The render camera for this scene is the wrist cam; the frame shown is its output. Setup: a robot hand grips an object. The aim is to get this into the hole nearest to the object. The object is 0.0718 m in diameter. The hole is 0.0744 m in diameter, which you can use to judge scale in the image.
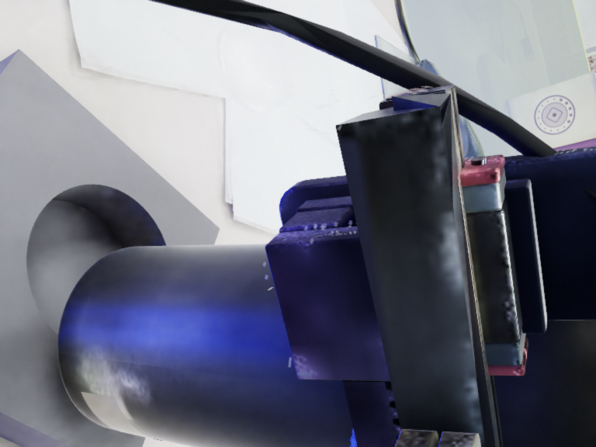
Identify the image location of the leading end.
(131, 335)
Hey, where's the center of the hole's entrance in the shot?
(106, 267)
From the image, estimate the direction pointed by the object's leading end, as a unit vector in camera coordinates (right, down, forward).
[-0.82, 0.03, 0.56]
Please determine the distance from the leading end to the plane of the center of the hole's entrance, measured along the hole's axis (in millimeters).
18.8 mm
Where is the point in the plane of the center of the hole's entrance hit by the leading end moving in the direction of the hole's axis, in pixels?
(102, 340)
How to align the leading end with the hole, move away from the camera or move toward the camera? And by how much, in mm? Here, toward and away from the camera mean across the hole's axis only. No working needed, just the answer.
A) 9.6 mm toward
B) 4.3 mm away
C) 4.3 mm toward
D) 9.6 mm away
D
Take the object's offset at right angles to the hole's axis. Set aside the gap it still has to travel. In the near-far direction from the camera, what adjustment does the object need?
Move it farther from the camera.
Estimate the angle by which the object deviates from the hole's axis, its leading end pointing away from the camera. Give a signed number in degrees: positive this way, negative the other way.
-1
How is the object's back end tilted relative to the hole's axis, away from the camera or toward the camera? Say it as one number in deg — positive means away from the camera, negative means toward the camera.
+1
